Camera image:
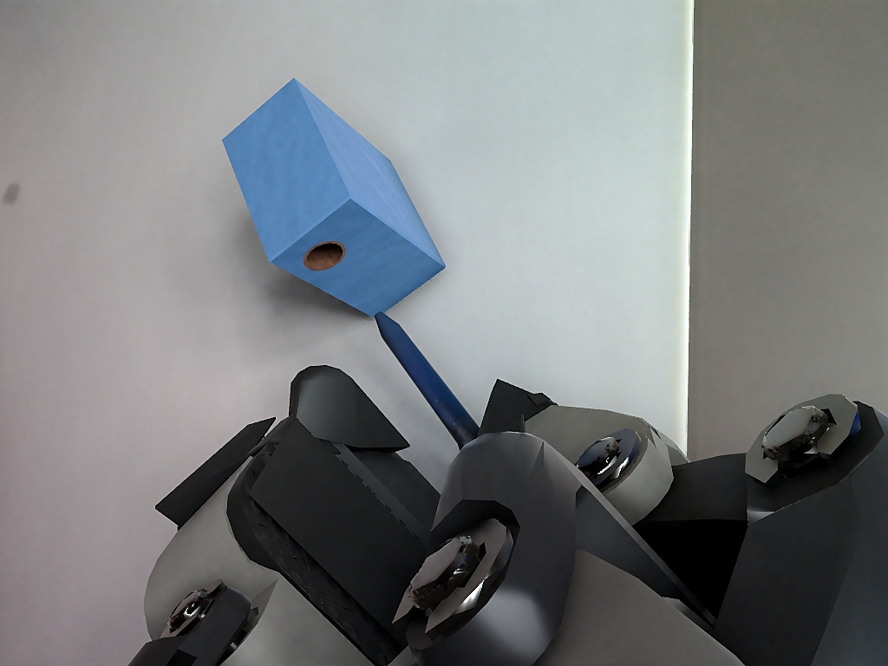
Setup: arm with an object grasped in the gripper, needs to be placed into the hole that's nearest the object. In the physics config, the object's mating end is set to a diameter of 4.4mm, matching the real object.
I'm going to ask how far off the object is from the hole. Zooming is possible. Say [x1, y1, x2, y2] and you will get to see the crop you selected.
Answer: [240, 150, 520, 430]
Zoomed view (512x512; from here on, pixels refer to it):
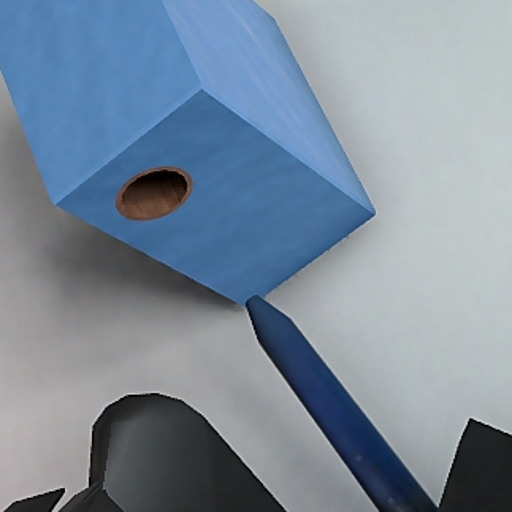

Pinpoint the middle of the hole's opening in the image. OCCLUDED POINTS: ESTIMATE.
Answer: (154, 194)

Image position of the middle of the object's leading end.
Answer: (251, 300)

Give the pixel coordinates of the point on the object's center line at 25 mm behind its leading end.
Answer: (404, 504)

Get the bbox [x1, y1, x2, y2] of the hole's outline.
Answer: [120, 170, 187, 217]

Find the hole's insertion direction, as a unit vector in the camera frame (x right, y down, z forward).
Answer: [-0.39, -0.78, 0.48]

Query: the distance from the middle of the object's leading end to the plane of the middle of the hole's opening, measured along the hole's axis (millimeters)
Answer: 16.7 mm

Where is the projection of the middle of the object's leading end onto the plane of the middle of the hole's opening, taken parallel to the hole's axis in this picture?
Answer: (194, 174)

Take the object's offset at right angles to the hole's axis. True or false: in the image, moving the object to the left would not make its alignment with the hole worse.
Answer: True

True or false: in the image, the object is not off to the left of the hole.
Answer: True

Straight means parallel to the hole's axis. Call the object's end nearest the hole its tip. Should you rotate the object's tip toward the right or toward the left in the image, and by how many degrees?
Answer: Toward the right, 12°

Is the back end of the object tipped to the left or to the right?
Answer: right

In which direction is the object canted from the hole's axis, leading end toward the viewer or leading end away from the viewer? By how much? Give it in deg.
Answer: toward, 11°

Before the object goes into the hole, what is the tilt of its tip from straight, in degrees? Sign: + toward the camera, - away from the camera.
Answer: +11°

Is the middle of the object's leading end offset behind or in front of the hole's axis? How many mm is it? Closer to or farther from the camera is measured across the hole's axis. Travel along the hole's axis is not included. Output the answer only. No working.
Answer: in front, 0.4 mm
